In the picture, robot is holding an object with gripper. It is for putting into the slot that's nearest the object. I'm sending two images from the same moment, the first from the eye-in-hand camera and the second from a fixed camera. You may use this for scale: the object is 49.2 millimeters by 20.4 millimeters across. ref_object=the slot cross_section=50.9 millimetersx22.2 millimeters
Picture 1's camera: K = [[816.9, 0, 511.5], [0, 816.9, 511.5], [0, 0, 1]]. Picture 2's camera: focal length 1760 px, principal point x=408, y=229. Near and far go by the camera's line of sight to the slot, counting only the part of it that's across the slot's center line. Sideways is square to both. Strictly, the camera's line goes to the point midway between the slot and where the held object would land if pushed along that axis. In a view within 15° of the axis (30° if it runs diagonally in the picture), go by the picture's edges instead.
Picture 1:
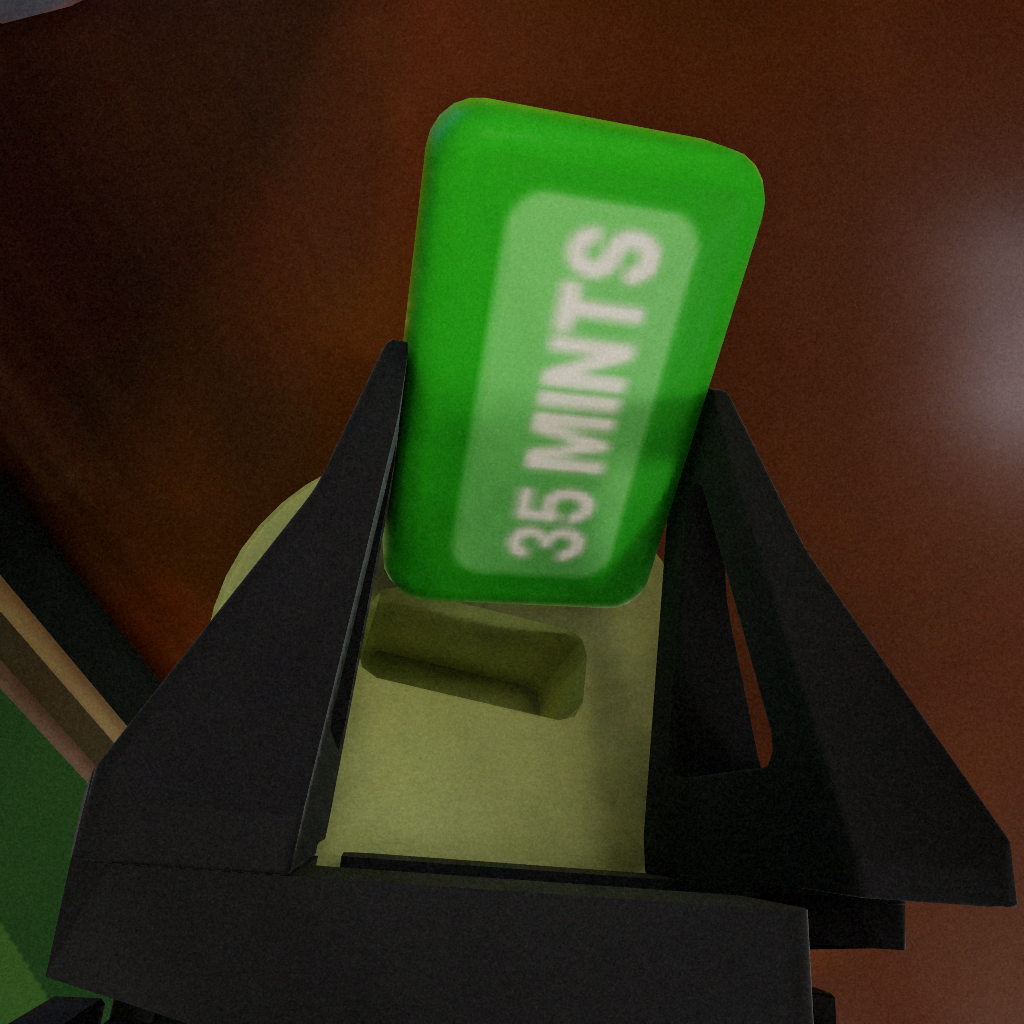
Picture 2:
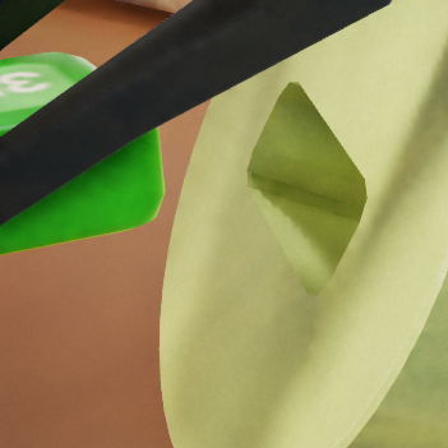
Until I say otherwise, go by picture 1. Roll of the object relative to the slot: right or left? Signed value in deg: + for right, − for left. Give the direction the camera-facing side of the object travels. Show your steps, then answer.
Across its leading end, its midline runs from x=395, y=576 to x=615, y=588
Matched to the slot, that would run from x=397, y=563 to x=619, y=600
So it's rolled about 11° right
Answer: 11
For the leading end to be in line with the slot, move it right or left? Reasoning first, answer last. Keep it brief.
Leading end at x=509, y=582, slot at x=477, y=652
Gap along the axis ≈ 33.4 mm
Pushed straight in, it lands at x=470, y=650
Its miss has a component of 6.8 px left
Scale that way ≈ 4.49 px/mm
Offset = 6.8 / 4.49 = 1.5 mm
Answer: right
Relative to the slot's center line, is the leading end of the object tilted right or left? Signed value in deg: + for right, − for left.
15
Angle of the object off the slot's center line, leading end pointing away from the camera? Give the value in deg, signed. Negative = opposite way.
-23
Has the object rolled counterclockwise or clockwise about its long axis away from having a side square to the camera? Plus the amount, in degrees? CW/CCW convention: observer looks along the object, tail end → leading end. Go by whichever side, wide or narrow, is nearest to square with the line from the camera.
16° counterclockwise
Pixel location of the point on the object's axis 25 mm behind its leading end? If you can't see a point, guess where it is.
x=534, y=466
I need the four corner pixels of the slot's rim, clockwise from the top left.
x=376, y=581, x=589, y=634, x=580, y=725, x=352, y=672
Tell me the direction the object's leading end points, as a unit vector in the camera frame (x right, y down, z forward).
[-0.18, 0.86, 0.49]
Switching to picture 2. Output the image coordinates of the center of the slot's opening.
x=302, y=183
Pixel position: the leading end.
x=128, y=129
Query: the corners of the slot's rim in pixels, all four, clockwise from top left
x=290, y=71, x=374, y=193, x=315, y=308, x=241, y=174
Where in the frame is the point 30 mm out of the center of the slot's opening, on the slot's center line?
x=145, y=131
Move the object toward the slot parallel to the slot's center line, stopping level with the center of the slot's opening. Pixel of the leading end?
x=304, y=187
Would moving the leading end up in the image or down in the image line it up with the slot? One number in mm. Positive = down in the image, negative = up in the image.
-0.6
